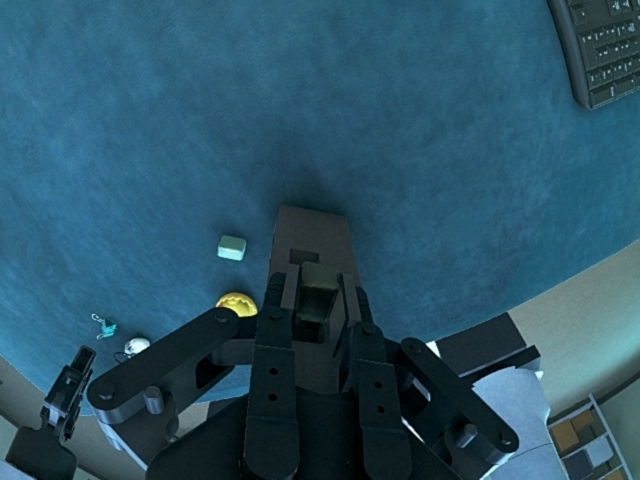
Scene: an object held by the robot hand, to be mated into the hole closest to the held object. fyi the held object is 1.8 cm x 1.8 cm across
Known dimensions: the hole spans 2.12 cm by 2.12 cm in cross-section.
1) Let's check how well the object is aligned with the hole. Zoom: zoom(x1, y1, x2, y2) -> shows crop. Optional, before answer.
zoom(260, 250, 360, 350)
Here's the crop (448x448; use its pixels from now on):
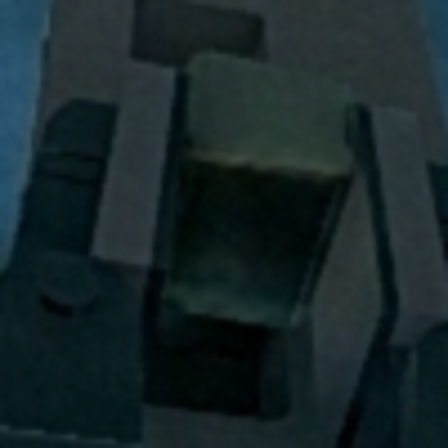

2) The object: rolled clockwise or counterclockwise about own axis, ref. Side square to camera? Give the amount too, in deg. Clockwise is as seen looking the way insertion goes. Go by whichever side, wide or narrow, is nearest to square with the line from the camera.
counterclockwise, 9°

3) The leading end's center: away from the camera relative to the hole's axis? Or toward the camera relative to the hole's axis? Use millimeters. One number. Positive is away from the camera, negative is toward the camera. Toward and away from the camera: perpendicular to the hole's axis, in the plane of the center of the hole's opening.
0.5

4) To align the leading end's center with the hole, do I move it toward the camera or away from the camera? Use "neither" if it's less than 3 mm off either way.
neither

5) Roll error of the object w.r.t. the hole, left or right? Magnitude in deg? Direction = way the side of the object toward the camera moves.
left, 3°

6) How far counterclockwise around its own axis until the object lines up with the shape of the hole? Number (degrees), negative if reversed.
3

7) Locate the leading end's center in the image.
(226, 265)

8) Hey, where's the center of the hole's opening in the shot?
(200, 344)

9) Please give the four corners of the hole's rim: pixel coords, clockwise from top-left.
(116, 269), (282, 293), (291, 423), (109, 399)

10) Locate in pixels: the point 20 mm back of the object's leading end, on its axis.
(265, 132)

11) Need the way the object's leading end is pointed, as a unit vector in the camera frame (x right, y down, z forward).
[-0.22, 0.83, 0.51]

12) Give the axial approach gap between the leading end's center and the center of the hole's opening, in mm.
13.2 mm

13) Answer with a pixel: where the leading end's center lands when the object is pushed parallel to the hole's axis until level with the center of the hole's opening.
(203, 341)

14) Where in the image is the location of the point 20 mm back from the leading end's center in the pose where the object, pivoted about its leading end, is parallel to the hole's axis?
(267, 133)
